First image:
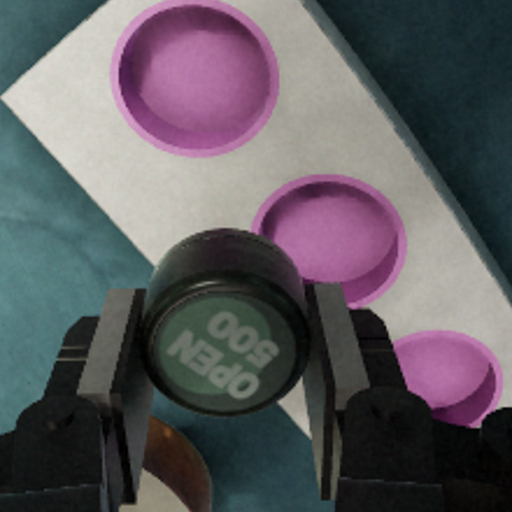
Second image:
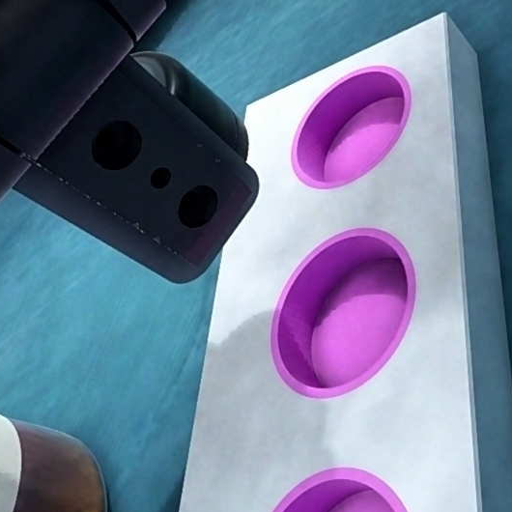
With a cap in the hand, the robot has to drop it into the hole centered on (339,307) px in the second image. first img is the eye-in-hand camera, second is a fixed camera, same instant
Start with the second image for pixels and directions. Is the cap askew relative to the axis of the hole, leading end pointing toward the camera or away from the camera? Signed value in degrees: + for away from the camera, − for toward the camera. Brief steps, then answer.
If it were straight, the cap would be seen about 61° from end-on
It's seen about 54° from end-on
Its tail end leans 61 - 54 = 7° toward the camera, so its leading end points away from the camera
Final answer: 7

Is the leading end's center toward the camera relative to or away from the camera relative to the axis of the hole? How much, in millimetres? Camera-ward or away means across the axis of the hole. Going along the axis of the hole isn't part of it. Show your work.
The second image: leading end at [182, 173], hole at [339, 307]
The first image: leading end at [226, 298], hole at [327, 246]
Let g be the gap along the axis, d the offset away from the second image's camera, and s the offset downward in the second image
s ≈ -6.0 mm
In the second image it looks 38.1 mm out along the axis: 0.7 g + 0.72 d + 0.02 s = 38.1
In the first image it looks -18.6 mm across the axis (right is positive): -1.0 d - 0.03 s = -18.6
Solving: g = 35.3 mm, d = 18.8 mm
Final answer: Away, 18.8 mm
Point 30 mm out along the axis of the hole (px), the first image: [323, 317]
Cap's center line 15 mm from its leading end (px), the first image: [225, 341]
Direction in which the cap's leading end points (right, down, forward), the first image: [-0.01, -0.58, 0.82]
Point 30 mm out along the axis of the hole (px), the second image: [235, 246]
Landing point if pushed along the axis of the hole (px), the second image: [304, 252]
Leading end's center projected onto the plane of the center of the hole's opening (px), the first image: [247, 217]
